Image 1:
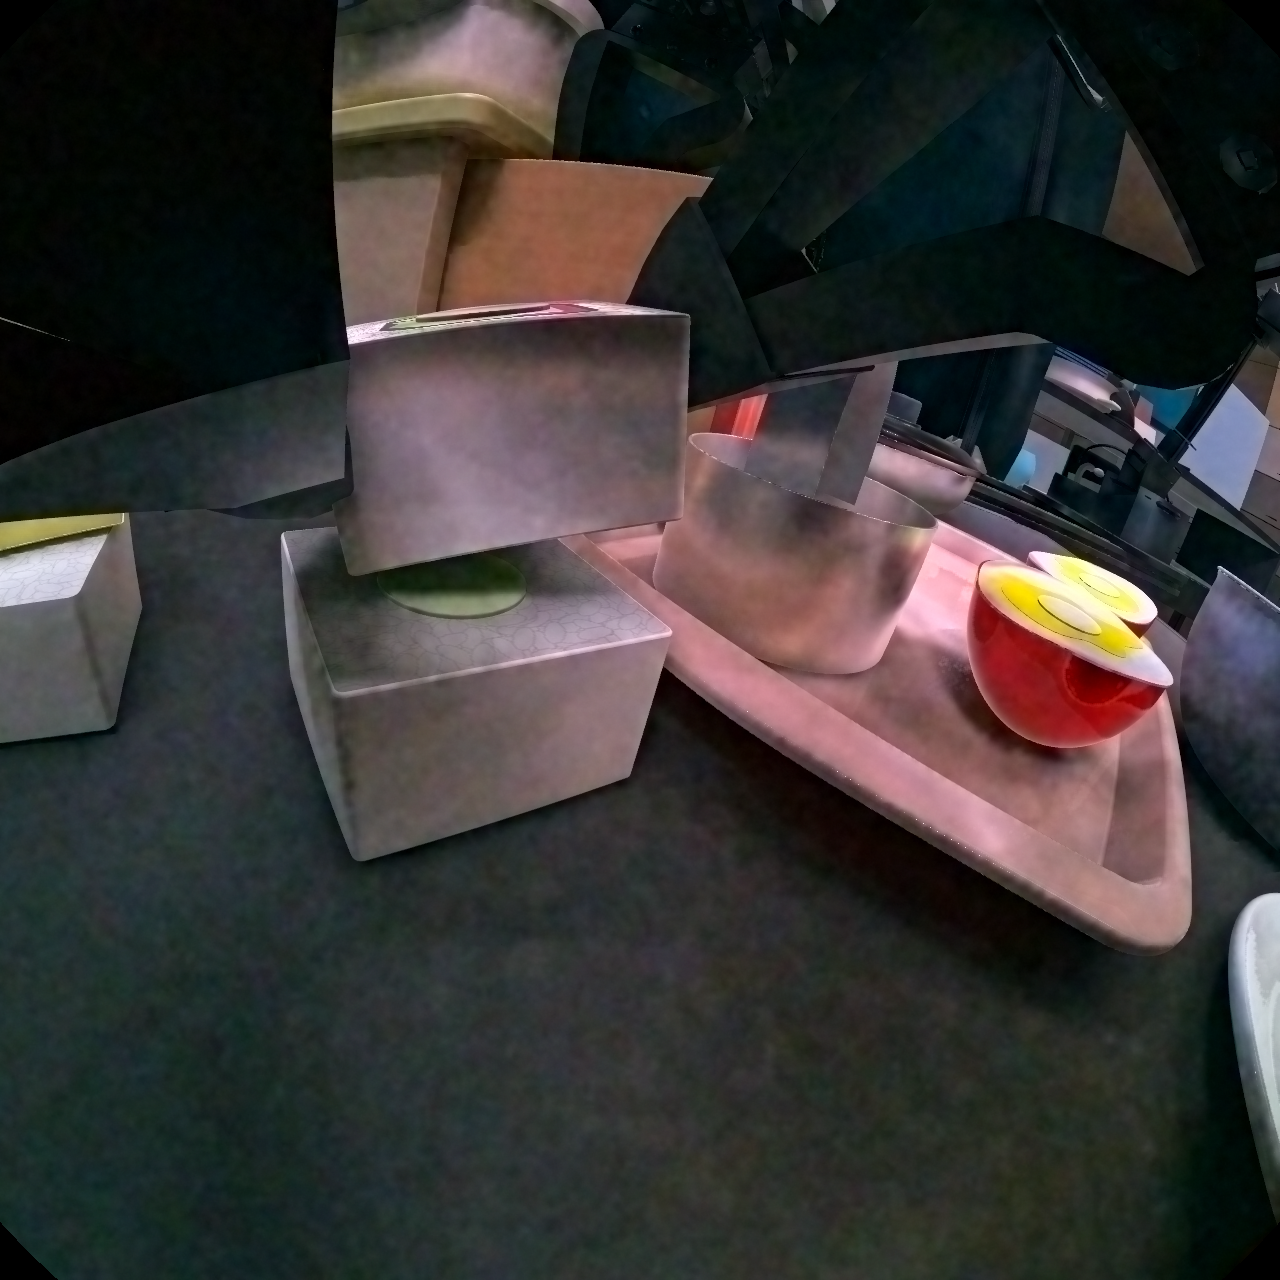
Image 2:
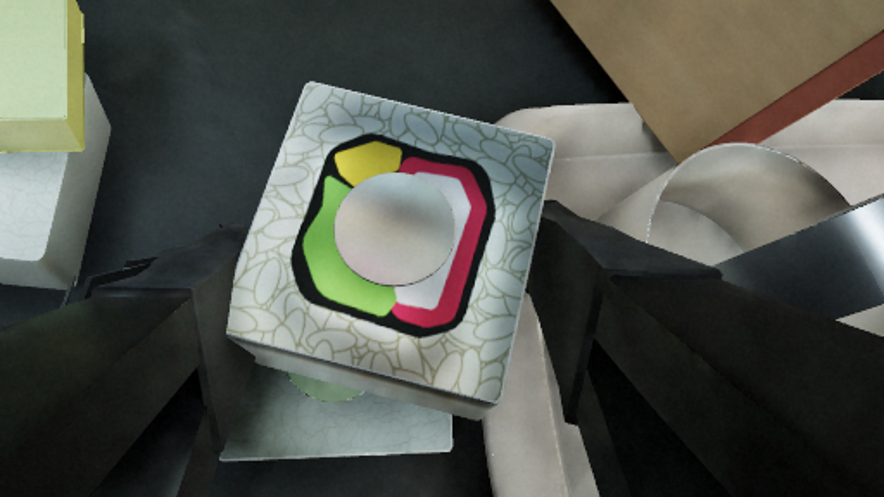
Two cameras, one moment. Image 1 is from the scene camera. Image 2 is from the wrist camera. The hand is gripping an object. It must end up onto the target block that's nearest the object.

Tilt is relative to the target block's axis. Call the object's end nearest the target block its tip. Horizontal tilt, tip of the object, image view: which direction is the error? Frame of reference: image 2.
Right
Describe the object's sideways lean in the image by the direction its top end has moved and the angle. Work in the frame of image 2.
Left, 13°
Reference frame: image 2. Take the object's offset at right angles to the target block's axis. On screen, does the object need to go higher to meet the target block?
No
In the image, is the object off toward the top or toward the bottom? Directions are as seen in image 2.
Top
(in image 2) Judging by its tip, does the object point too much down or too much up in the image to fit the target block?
down
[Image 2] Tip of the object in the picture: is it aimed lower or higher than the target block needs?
lower
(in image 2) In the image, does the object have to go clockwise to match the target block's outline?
No.
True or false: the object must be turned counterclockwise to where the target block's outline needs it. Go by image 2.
True
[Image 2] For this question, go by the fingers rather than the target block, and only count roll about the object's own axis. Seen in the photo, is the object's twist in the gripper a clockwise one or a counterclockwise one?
It's a clockwise twist.
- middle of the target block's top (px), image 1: (458,571)
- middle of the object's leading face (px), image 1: (497,491)
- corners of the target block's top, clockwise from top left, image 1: (278,526), (528,509), (680,628), (331,692)
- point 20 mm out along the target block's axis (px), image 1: (480,400)
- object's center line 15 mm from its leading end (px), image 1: (487,378)
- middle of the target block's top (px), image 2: (342,341)
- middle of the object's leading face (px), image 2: (398,280)
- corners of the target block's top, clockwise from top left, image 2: (229,230), (447,241), (455,452), (214,463)
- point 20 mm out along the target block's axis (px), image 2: (361,319)
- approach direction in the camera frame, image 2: [-0.27, 0.28, 0.92]
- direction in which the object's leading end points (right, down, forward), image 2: [-0.04, 0.34, 0.94]
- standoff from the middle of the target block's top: 6.5 mm
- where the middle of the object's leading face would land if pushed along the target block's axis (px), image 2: (391,289)
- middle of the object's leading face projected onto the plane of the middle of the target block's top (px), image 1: (490,536)
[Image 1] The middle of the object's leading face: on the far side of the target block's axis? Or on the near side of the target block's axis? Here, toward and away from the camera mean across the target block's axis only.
far side
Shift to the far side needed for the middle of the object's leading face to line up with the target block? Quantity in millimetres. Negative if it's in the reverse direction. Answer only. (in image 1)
-12.0
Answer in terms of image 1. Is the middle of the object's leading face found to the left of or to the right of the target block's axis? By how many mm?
3.6 mm right
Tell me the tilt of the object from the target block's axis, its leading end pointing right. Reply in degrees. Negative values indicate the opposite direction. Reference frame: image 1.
+13
